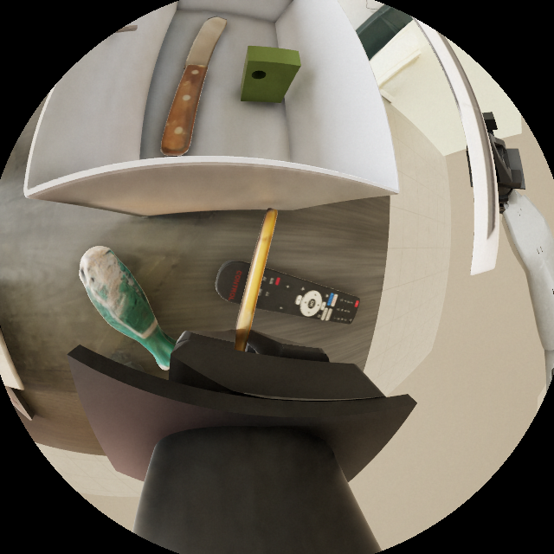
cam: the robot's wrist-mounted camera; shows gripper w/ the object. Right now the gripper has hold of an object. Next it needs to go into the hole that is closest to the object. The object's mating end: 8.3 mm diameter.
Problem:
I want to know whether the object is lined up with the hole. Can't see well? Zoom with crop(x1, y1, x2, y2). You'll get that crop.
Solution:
crop(140, 30, 380, 270)
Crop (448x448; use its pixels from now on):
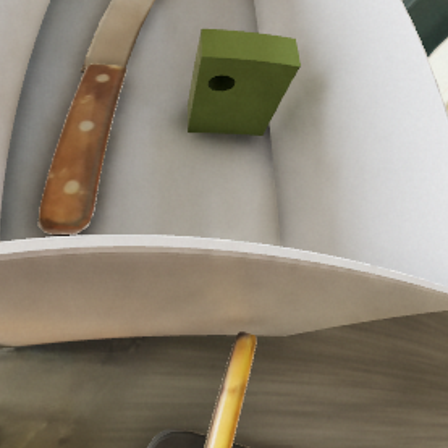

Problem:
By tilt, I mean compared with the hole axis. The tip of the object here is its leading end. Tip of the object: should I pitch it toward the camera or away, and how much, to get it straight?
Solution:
Toward, 7°

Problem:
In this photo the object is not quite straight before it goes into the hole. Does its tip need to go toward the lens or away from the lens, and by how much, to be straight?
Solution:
Toward the lens, 7°

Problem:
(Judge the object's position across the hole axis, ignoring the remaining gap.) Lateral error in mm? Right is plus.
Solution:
3.7 mm

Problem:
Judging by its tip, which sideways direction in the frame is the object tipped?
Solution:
Right

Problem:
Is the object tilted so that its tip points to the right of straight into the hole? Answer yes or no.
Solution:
yes
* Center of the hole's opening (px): (221, 83)
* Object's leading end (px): (247, 334)
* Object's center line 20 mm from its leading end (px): (232, 389)
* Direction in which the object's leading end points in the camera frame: [0.25, -0.96, -0.11]
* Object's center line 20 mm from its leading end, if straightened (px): (251, 391)
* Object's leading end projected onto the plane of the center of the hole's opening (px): (230, 83)
